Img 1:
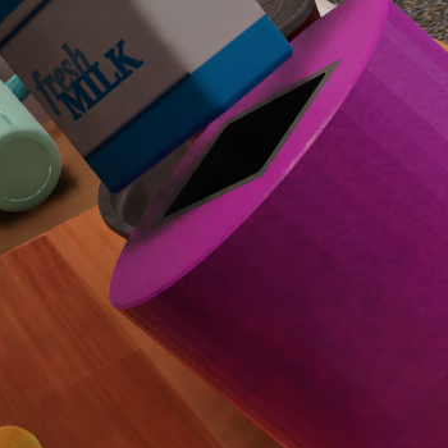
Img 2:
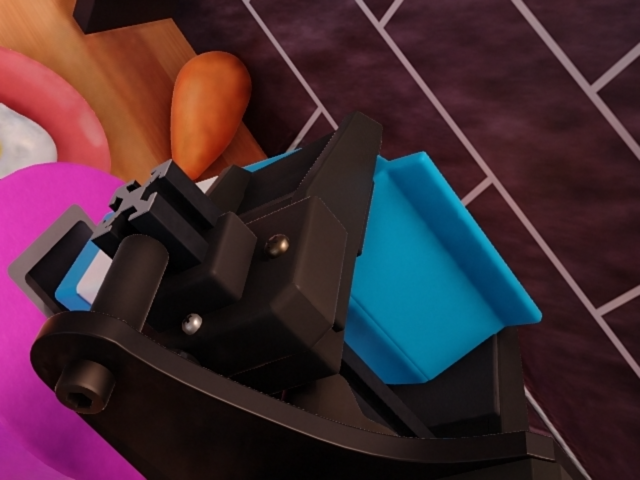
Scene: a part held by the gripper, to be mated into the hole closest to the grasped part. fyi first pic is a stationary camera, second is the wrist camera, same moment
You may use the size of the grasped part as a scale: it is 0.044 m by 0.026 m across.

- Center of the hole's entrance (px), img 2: (113, 315)
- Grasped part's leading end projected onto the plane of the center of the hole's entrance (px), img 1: (234, 153)

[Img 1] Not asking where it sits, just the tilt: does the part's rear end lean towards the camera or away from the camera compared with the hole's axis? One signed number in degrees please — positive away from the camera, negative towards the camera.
10.0

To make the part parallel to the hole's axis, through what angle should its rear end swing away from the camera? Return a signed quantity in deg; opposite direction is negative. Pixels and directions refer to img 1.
-10.0
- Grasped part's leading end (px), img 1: (203, 126)
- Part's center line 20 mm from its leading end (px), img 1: (141, 49)

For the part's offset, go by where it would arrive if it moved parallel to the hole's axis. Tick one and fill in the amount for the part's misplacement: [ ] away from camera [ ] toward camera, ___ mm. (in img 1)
Away from camera, 1.5 mm

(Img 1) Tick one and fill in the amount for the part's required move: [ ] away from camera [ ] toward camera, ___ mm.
Toward camera, 1.5 mm
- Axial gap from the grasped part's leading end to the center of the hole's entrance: 8.5 mm

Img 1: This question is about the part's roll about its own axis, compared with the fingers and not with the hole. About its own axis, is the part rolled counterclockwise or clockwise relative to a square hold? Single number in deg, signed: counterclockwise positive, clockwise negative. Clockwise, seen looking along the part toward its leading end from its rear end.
1.0

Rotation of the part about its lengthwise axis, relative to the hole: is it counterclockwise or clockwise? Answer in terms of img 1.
Counterclockwise
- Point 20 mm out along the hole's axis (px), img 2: (170, 288)
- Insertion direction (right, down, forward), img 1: [0.75, 0.62, 0.23]
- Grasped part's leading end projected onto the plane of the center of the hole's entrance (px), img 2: (121, 319)
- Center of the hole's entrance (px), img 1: (242, 147)

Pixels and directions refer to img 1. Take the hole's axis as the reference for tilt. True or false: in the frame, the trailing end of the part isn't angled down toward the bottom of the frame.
True

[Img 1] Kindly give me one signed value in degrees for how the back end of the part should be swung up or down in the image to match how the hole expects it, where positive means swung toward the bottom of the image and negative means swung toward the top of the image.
+10.5°
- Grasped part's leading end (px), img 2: (144, 308)
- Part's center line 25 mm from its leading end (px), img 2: (212, 295)
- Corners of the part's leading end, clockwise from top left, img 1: (111, 199), (184, 138), (299, 50), (224, 113)

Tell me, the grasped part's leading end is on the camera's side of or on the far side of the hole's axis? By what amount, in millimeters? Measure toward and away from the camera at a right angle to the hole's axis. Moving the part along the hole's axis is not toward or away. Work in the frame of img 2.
1.8 mm to the far side

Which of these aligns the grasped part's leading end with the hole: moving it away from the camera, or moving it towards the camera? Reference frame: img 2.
Towards
